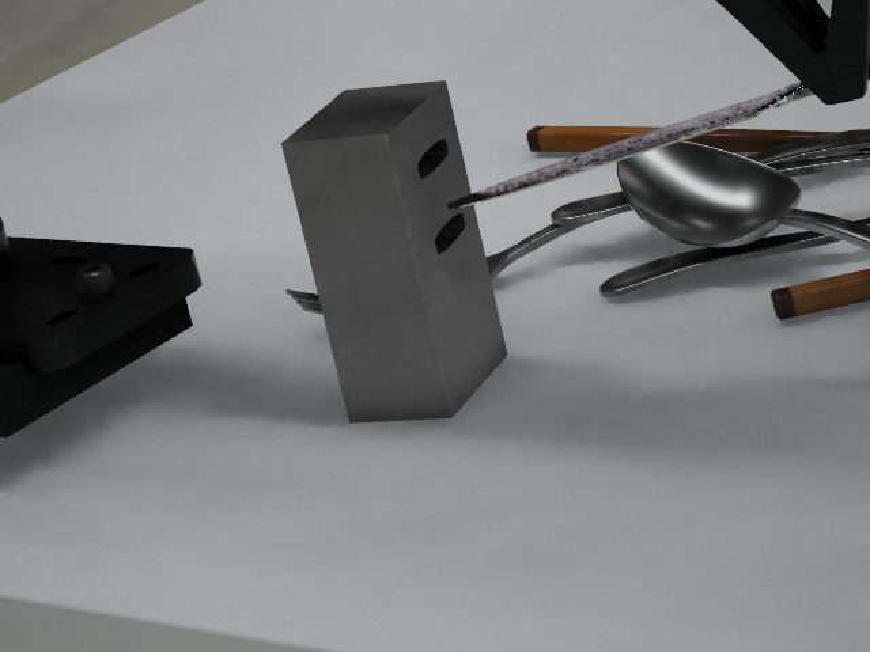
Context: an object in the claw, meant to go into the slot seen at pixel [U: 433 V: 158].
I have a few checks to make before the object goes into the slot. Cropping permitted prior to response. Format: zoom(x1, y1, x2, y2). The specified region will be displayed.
zoom(330, 20, 680, 370)
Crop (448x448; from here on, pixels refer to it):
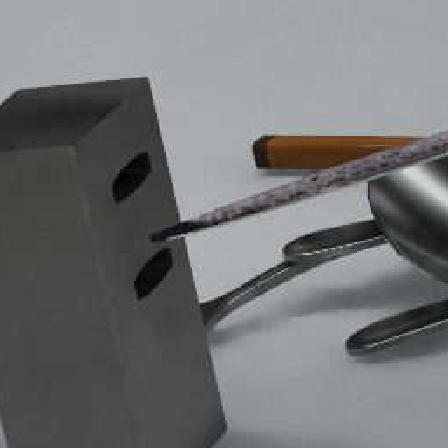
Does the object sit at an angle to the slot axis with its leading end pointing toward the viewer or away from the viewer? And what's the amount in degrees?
Away, 2.5°
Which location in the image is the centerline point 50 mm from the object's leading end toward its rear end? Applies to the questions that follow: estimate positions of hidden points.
(353, 173)
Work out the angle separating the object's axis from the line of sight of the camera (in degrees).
63.5°
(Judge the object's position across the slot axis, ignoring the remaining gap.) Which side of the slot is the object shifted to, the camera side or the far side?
The camera side, 6.1 mm.
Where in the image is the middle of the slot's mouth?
(131, 176)
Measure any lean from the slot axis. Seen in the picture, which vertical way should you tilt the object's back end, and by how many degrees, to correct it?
Down, 11.5°
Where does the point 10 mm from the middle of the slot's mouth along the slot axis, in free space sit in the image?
(173, 173)
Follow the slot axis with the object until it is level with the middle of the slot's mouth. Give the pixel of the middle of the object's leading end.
(125, 240)
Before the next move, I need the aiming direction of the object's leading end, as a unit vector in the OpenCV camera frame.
[-0.85, 0.25, 0.46]
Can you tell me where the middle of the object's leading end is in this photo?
(148, 238)
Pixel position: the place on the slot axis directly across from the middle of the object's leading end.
(155, 174)
